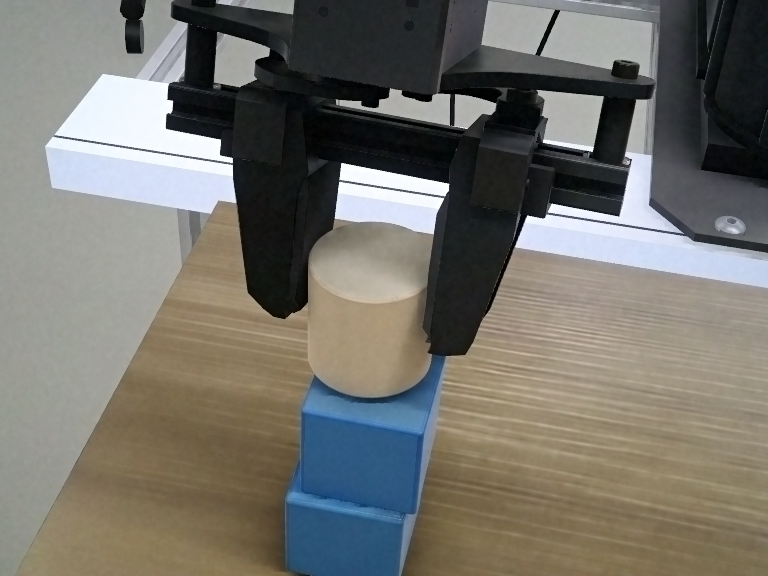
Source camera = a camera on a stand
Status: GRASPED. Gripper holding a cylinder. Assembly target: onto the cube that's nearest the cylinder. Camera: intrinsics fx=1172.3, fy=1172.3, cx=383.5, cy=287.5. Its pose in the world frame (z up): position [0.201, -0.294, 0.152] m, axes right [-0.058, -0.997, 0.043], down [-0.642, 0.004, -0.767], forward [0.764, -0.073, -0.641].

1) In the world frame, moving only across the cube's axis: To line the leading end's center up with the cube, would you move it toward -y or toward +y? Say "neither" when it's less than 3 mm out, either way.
neither

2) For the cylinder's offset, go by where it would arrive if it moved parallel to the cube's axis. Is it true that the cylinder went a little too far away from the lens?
Yes

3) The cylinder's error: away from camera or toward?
Away from the camera.

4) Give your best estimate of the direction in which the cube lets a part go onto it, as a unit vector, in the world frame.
[0.00, 0.00, -1.00]

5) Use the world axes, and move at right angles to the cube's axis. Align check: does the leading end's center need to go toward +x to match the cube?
No

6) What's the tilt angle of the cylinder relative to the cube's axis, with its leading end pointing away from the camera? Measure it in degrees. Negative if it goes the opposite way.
0

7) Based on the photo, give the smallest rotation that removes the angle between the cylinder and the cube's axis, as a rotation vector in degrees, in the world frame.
[1, 0, 0]

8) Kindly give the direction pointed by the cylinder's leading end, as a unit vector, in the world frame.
[-0.01, -0.01, -1.00]

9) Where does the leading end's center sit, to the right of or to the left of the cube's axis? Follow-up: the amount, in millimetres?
Left, 1.7 mm

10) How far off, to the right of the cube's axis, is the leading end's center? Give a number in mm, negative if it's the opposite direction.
-1.7

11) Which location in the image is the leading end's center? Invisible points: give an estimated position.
(369, 355)

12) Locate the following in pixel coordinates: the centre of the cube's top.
(375, 380)

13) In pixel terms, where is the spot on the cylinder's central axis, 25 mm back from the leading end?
(372, 273)

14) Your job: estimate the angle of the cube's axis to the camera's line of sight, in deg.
46 deg

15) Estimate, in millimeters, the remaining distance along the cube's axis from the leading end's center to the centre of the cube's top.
1.2 mm

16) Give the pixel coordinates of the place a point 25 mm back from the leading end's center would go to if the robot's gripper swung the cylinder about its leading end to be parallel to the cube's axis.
(373, 273)

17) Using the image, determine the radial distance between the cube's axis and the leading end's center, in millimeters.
7.3 mm

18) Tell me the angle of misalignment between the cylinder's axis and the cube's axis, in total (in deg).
1 deg
